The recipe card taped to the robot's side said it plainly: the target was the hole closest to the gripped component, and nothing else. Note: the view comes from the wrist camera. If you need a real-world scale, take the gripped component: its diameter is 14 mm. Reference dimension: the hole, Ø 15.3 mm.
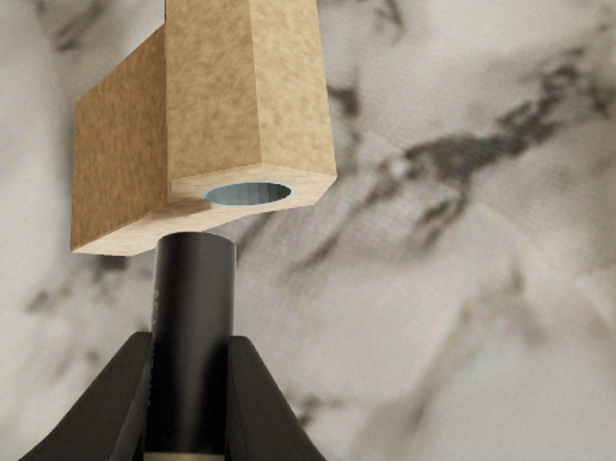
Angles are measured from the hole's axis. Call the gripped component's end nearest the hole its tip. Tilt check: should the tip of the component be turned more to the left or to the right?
left
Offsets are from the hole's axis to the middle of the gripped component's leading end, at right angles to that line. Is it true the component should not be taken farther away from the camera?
Yes
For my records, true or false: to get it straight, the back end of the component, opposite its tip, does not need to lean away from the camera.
False
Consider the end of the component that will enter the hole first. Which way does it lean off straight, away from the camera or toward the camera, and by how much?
Away from the camera, 6°
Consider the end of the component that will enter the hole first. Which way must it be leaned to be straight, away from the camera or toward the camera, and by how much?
Toward the camera, 6°
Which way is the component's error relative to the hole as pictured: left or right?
Left
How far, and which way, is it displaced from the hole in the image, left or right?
9.6 mm left
